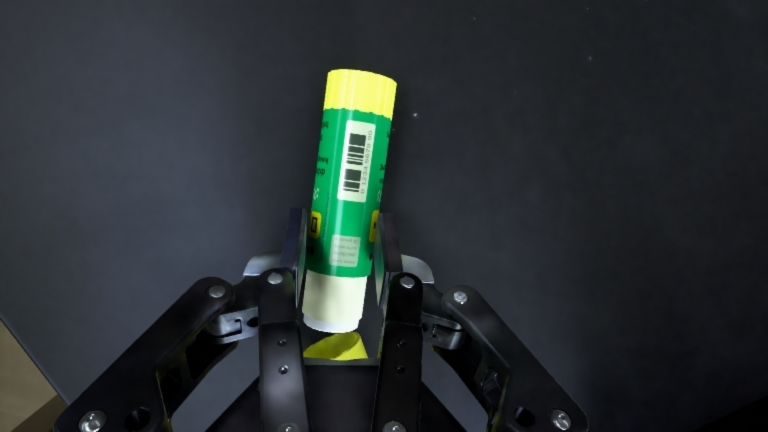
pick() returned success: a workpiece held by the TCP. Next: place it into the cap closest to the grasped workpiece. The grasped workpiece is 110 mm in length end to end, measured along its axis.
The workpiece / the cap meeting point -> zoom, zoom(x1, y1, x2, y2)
zoom(130, 80, 440, 390)
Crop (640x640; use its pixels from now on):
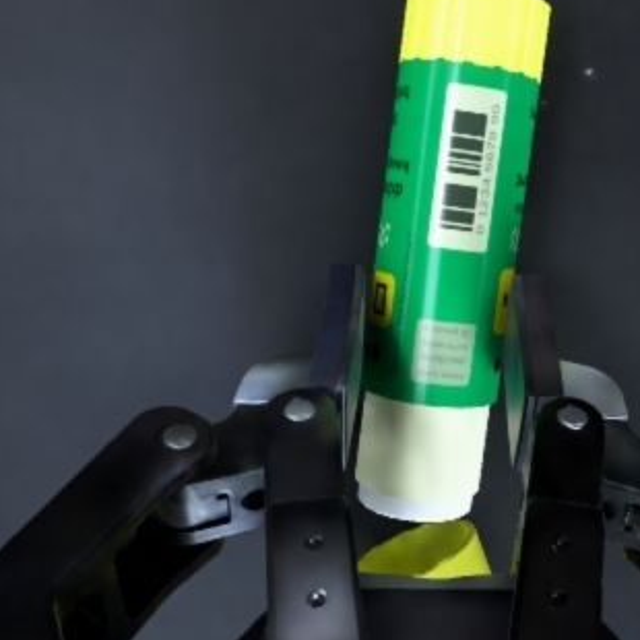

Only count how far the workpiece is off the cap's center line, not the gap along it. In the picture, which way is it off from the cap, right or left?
right

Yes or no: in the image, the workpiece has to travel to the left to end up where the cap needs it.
Yes

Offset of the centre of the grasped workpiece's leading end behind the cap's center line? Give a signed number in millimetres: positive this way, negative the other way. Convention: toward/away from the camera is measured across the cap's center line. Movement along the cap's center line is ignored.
-5.1

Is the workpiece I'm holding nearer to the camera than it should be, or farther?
It's nearer than it should be.

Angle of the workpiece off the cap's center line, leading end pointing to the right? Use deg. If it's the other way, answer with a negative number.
-27

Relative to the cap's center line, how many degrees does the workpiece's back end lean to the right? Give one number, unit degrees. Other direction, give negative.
27
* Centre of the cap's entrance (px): (410, 552)
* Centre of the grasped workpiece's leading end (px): (414, 502)
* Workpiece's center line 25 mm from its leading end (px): (428, 391)
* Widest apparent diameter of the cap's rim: 126 px
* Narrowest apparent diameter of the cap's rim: 42 px
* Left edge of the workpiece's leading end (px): (357, 500)
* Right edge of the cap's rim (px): (467, 527)
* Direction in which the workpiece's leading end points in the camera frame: [-0.14, 0.99, 0.07]
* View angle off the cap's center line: 70°
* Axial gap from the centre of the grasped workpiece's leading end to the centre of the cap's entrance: 11.9 mm
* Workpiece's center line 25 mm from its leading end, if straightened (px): (374, 397)
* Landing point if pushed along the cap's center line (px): (432, 551)
